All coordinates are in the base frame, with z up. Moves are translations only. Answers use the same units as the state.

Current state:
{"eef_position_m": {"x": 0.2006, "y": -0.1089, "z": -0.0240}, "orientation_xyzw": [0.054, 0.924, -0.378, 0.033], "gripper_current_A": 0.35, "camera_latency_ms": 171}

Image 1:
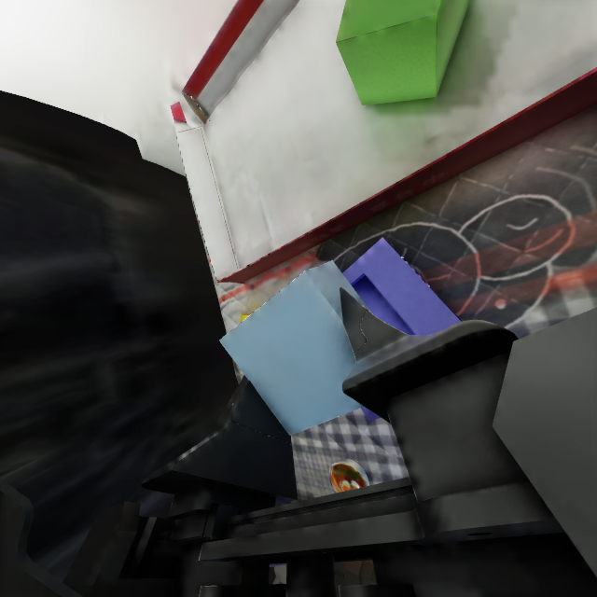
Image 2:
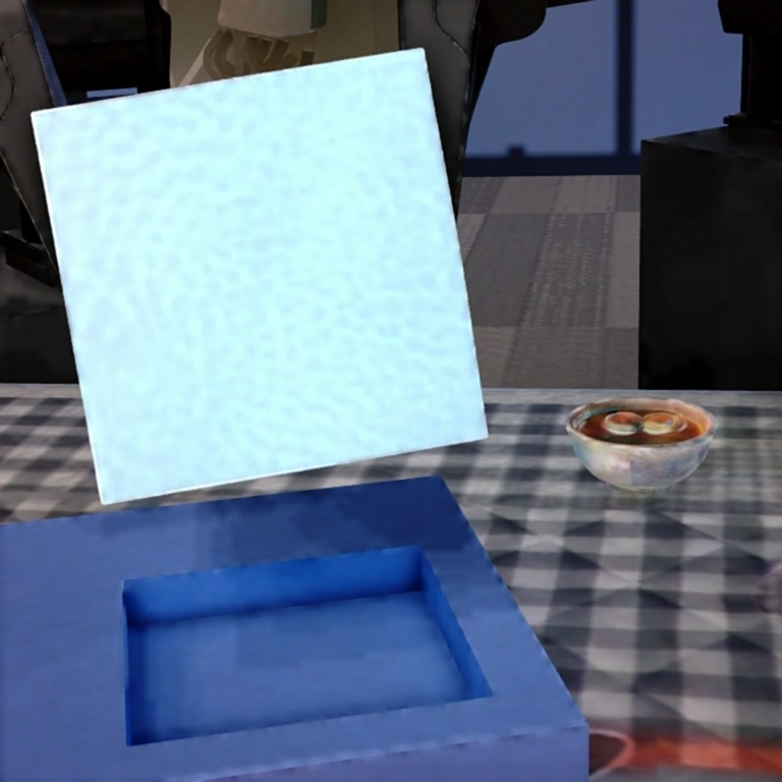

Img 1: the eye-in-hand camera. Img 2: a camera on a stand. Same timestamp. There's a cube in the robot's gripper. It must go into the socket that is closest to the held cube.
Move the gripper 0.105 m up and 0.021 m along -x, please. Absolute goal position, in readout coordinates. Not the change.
{"x": 0.1796, "y": -0.1089, "z": 0.0810}
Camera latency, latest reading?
171 ms
